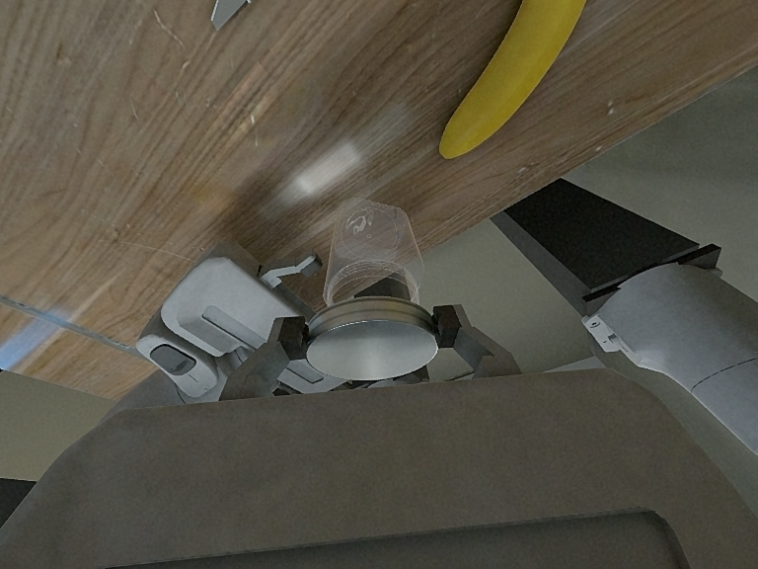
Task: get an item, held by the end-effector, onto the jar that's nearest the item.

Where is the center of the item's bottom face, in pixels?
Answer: (371, 335)

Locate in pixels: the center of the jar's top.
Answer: (374, 311)

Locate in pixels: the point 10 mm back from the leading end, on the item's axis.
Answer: (372, 349)

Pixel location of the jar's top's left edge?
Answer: (327, 314)

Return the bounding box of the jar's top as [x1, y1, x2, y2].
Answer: [327, 275, 419, 339]

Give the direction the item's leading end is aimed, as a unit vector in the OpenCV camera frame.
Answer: [-0.07, -0.75, 0.66]

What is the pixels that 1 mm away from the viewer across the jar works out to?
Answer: 0.8

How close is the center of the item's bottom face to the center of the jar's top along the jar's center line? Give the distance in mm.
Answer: 36.8 mm

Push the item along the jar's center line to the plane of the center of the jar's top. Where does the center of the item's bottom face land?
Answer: (369, 297)

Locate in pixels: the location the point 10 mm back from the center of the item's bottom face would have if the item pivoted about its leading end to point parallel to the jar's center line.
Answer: (372, 347)

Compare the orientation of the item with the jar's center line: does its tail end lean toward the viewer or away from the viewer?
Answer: away

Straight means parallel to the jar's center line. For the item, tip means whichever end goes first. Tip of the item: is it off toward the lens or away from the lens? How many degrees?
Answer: Toward the lens, 8°

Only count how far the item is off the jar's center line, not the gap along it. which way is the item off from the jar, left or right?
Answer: left

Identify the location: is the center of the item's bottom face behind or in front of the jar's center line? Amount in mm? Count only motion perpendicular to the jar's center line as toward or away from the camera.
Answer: 16.5 mm in front

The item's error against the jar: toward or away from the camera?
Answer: Toward

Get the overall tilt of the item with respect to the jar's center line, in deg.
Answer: 8
